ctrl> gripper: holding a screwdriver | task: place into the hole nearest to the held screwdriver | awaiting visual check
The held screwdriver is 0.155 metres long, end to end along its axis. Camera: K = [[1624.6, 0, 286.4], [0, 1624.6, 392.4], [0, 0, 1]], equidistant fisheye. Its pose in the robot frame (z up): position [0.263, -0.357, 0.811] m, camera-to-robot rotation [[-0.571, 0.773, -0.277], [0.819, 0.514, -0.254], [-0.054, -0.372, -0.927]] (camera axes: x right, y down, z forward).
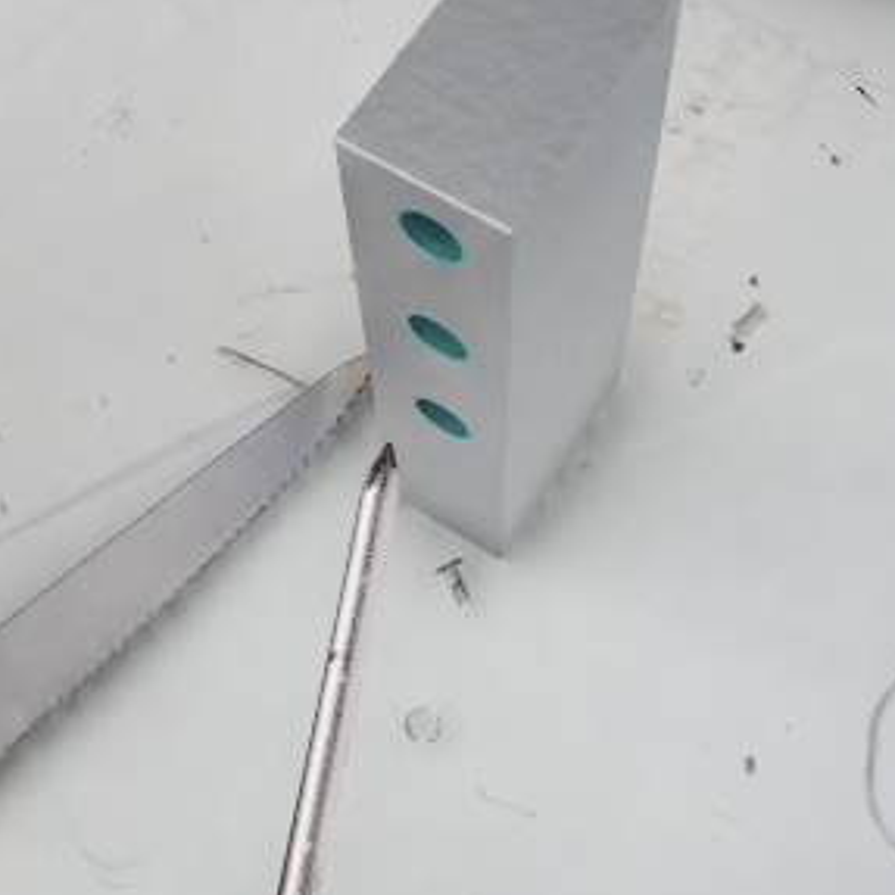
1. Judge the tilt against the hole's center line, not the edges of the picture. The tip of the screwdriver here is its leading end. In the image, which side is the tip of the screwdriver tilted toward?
Left

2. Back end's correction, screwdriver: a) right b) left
b

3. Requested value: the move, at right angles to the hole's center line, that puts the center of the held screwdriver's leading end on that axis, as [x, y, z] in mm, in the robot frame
[0.0, -2.8, 0.4]

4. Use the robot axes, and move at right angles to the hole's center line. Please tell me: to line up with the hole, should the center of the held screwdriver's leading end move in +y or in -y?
-y

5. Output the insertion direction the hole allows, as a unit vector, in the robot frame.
[-1.00, 0.00, 0.00]

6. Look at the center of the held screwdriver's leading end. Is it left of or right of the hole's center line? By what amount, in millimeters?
right, 2.8 mm

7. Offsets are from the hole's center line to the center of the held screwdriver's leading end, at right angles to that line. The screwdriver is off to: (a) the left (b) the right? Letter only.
b

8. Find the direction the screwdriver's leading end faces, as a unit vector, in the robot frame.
[-0.92, -0.38, 0.09]

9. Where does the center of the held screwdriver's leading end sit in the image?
[390, 444]

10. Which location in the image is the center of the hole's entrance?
[437, 337]

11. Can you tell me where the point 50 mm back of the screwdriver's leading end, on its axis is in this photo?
[304, 853]

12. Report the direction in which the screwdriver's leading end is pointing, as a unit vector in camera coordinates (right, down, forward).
[0.21, -0.94, 0.27]

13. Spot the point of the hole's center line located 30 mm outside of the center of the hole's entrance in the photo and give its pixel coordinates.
[299, 530]

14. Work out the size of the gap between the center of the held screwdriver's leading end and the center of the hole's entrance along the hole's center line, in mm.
14.8 mm

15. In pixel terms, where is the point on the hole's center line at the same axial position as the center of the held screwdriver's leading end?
[370, 431]

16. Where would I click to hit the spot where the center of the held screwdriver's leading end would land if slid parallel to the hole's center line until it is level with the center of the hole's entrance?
[456, 350]

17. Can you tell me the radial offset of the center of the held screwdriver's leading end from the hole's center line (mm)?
2.8 mm
